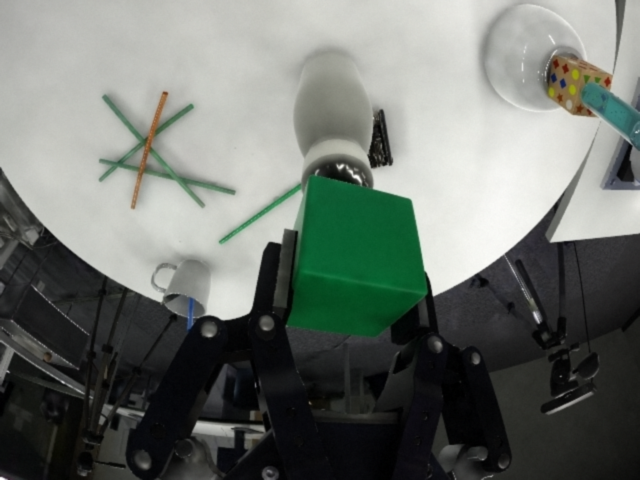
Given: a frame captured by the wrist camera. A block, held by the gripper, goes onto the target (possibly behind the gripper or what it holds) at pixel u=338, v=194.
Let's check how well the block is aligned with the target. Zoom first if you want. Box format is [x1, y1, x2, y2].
[240, 130, 500, 390]
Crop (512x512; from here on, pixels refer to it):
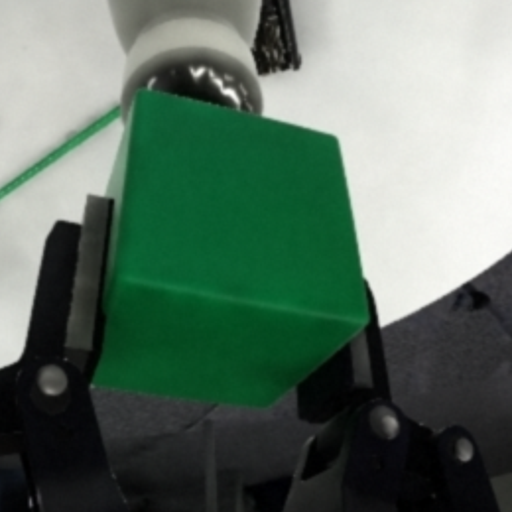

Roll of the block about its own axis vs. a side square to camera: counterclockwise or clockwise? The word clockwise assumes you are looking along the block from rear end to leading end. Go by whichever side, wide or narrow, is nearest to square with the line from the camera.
Clockwise

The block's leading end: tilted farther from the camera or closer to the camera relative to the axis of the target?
Closer

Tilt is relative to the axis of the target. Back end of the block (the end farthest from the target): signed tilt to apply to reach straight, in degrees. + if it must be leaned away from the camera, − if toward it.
-6°

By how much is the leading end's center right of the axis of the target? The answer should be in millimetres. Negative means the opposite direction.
3

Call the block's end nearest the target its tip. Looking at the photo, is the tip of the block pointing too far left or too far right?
It's pointing too far right.

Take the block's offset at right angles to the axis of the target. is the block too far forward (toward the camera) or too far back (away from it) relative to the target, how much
too far forward, 3 mm
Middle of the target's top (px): (193, 127)
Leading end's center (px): (209, 177)
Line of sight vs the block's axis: 48°
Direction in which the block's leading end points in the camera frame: [0.05, -0.79, 0.61]
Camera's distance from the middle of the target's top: 17.5 cm
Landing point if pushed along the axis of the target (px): (204, 118)
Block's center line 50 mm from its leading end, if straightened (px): (222, 347)
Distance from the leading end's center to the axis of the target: 5 mm
